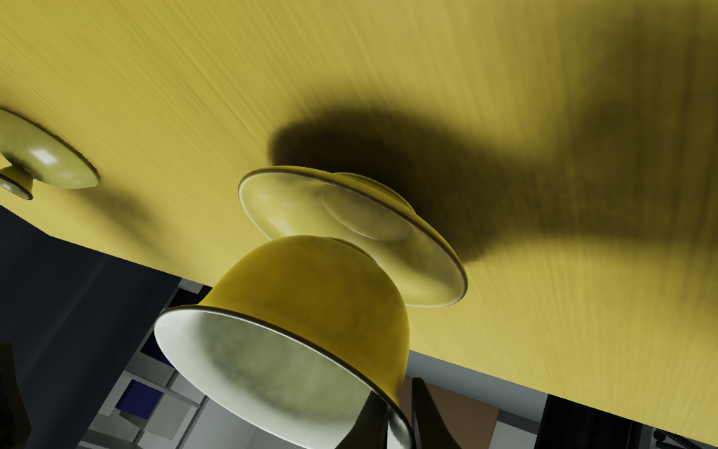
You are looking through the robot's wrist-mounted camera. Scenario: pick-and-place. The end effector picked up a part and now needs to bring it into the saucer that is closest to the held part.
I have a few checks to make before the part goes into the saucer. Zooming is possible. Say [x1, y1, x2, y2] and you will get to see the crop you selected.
[110, 49, 510, 449]
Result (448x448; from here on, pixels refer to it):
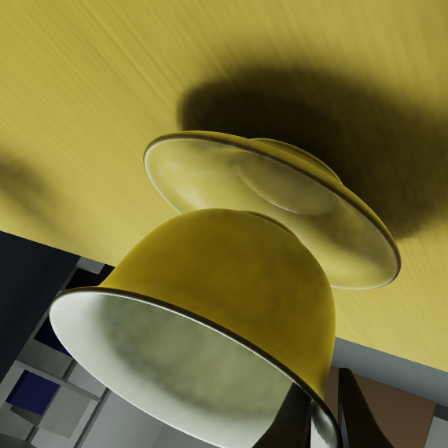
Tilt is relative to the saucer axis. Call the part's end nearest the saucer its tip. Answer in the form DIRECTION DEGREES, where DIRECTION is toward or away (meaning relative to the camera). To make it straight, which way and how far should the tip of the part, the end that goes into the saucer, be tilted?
toward 14.8
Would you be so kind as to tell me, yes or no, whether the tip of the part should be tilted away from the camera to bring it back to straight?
No
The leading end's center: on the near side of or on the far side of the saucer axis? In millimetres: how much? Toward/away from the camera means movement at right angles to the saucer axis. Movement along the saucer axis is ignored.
4 mm to the far side
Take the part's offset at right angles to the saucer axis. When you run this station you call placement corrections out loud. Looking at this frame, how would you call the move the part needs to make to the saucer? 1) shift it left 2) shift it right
1
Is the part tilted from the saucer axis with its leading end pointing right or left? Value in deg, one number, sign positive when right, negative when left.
0.0
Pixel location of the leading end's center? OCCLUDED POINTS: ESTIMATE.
x=260, y=242
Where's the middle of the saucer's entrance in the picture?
x=266, y=223
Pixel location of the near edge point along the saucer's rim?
x=291, y=170
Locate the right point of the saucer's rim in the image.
x=384, y=281
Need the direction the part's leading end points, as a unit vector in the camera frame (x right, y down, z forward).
[0.35, -0.70, 0.62]
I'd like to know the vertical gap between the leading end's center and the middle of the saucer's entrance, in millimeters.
6
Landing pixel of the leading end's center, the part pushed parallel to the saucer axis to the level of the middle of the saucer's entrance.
x=267, y=229
